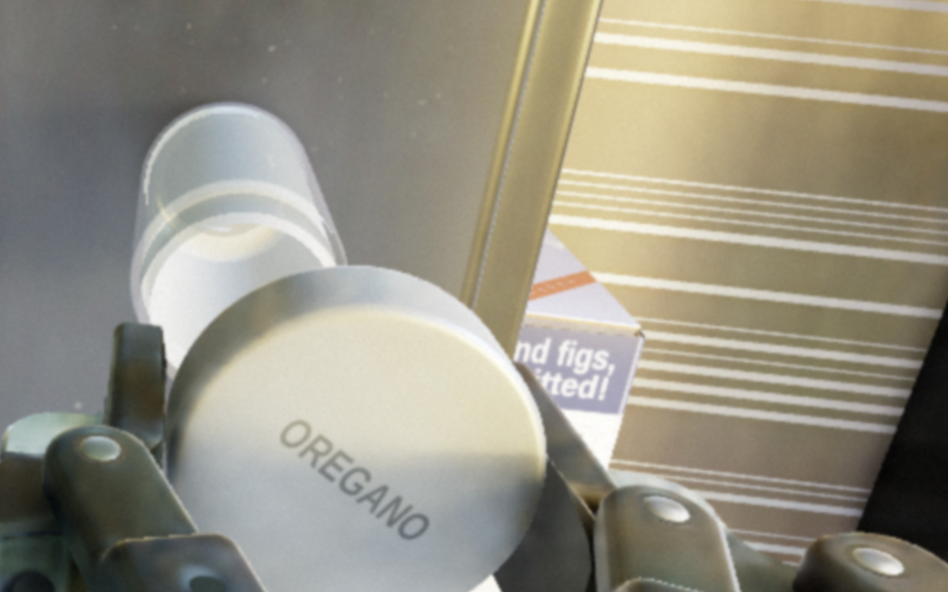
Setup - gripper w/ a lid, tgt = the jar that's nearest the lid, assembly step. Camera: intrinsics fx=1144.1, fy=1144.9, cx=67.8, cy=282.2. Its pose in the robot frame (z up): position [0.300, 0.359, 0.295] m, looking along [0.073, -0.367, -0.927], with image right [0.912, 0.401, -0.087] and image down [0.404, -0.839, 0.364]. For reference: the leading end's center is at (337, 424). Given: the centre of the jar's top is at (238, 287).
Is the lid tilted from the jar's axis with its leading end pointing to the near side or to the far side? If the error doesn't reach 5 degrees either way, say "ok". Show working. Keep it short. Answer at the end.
Leading end at (337, 424)
10 mm back along its center line: (350, 464)
If it were straight, that would be at (348, 463)
The difference has a component of 0.5 px to the far side
At about 7.16 px/mm, that's 0.5 / 7.16 = 0.1 mm
Its back end leans asin(0.1 / 10) = 1° that way, so its leading end points to the near side
Answer: ok

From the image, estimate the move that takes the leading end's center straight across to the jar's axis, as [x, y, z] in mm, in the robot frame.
[-1.8, -15.5, 0.0]

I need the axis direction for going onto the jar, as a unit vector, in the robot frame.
[0.00, 0.00, -1.00]

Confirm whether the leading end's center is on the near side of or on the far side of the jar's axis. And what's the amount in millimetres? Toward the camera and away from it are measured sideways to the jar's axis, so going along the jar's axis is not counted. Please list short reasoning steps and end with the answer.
Leading end at (337, 424), jar at (238, 287)
Gap along the axis ≈ 81.7 mm
Pushed straight on, it lands at (282, 225)
Its miss has a component of 52.6 px to the near side
Scale that way ≈ 4.72 px/mm
Offset = 52.6 / 4.72 = 11.1 mm
Answer: 11.1 mm to the near side

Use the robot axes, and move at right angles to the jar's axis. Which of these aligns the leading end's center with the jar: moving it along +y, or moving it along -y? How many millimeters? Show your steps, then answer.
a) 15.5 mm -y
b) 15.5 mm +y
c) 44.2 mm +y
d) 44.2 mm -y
Move right ≈ -10.9 mm, along [0.79, 0.61, 0.00]
Move to the far side ≈ 11.2 mm, along [0.61, -0.79, 0.00]
y: -10.9 × 0.61 + 11.2 × -0.79 = -15.5 mm
Answer: a

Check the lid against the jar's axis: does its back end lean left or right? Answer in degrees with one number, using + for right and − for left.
+1

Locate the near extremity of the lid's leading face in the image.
(308, 267)

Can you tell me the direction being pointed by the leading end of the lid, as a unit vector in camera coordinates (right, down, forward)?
[0.06, -0.37, 0.93]

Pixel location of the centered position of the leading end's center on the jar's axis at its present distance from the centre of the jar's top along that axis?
(269, 510)
